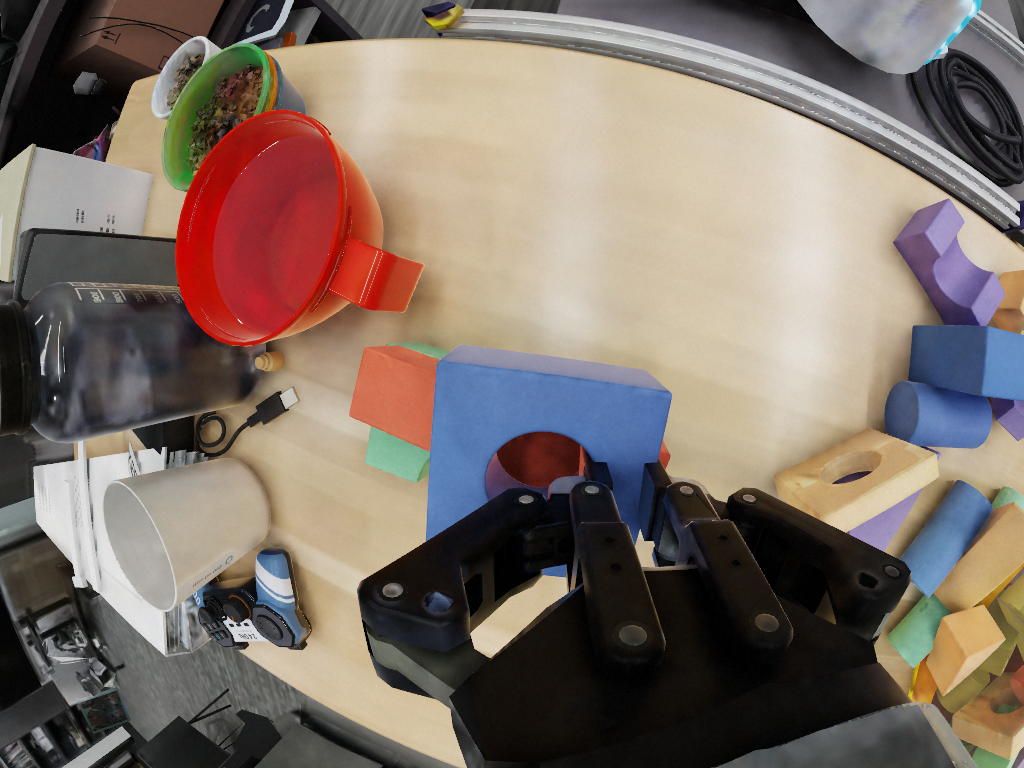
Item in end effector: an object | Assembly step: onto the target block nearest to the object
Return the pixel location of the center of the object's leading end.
(541, 445)
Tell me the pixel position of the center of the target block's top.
(496, 437)
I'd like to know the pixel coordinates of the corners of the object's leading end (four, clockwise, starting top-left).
(458, 343), (648, 369), (612, 532), (443, 511)
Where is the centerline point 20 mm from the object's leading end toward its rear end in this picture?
(541, 465)
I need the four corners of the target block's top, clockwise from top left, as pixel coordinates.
(363, 346), (672, 455), (640, 530), (346, 418)
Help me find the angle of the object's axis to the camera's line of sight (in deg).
22
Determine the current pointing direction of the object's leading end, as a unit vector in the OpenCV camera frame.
[0.06, -0.24, 0.97]
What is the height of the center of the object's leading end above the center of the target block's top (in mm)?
11.4
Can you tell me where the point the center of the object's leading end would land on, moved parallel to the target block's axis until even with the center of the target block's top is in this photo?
(545, 439)
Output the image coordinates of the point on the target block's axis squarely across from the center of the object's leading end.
(489, 443)
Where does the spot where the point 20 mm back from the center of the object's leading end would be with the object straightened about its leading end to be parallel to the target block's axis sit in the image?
(532, 459)
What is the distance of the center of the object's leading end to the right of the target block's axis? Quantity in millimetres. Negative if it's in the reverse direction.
+21.8
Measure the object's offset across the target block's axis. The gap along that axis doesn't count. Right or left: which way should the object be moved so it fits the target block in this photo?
left
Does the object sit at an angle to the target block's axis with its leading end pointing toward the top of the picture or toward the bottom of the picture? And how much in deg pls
7 degrees up
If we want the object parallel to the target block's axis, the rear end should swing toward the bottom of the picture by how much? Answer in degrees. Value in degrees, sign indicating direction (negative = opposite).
-7
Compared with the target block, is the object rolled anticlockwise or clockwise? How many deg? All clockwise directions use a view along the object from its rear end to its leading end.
9 degrees anticlockwise
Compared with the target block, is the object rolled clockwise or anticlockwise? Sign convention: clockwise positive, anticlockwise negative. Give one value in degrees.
-9
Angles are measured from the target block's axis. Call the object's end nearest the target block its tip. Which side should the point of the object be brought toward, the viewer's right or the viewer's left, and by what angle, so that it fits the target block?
The viewer's right, 9°
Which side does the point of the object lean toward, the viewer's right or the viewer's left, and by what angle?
The viewer's left, 9°
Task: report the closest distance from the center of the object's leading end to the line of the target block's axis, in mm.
21.8
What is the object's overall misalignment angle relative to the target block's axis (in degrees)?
12
